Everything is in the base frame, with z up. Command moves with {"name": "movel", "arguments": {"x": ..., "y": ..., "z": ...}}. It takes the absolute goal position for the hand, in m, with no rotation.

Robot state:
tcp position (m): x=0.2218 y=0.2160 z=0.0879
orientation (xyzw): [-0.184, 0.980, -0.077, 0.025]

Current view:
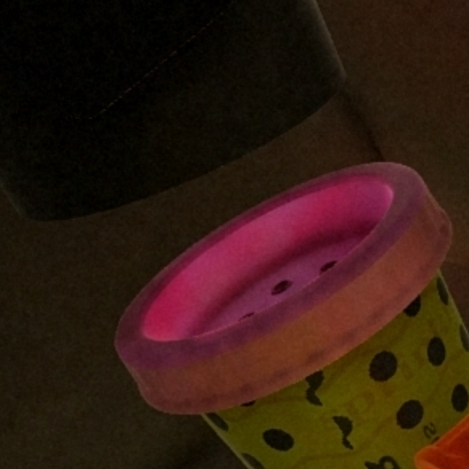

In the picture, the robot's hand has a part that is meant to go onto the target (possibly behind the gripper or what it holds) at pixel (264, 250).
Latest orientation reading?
[-0.184, 0.980, -0.077, 0.025]
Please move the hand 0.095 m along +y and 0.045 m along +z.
{"name": "movel", "arguments": {"x": 0.2218, "y": 0.3110, "z": 0.1329}}
